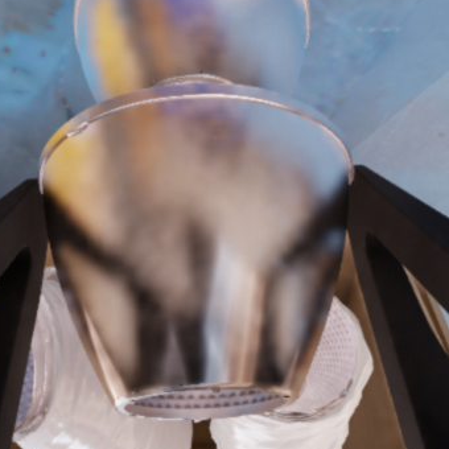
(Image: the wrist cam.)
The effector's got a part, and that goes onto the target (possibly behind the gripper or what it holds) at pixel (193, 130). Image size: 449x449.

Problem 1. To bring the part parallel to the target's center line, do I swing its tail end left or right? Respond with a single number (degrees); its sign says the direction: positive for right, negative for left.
-1
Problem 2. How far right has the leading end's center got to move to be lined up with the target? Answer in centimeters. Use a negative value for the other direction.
-0.04
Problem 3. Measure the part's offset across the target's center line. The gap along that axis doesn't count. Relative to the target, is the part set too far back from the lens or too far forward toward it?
Too far back from the lens, 9.8 mm.
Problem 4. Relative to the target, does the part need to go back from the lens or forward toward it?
Forward toward the lens, 9.8 mm.
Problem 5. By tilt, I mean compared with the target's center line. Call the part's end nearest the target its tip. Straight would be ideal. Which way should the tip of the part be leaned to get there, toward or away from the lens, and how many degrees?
Away from the lens, 12°
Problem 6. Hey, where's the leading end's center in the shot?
(195, 183)
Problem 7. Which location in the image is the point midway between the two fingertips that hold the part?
(195, 192)
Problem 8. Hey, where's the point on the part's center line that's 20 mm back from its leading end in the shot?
(199, 267)
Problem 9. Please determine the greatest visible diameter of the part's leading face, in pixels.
313
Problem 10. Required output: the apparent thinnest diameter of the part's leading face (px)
165
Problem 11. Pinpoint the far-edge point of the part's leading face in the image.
(196, 247)
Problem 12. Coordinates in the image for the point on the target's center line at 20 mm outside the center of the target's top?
(194, 195)
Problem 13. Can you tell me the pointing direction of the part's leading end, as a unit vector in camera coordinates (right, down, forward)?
[-0.04, -0.76, 0.64]
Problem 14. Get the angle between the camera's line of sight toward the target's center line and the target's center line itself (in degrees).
41
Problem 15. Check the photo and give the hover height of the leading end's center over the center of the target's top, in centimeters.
0.78
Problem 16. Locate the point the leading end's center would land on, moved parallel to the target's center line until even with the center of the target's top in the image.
(195, 160)
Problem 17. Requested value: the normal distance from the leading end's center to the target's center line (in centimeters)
0.98
